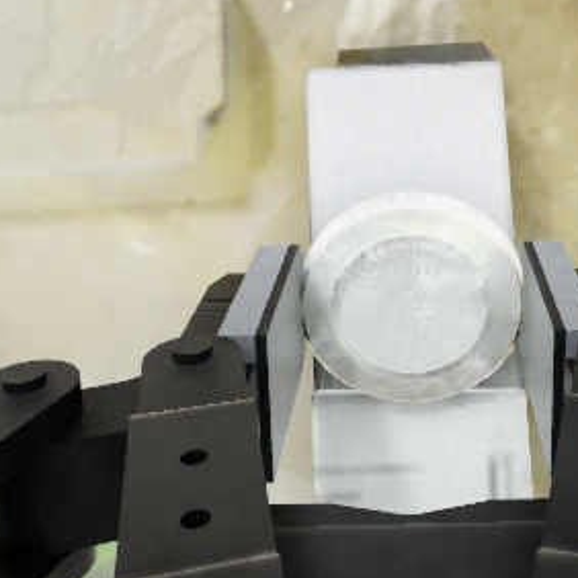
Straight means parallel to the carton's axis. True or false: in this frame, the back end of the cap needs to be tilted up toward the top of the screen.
True
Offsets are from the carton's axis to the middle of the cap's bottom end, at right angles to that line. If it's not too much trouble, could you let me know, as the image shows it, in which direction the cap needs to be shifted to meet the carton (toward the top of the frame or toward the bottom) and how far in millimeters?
Toward the top of the frame, 10.0 mm
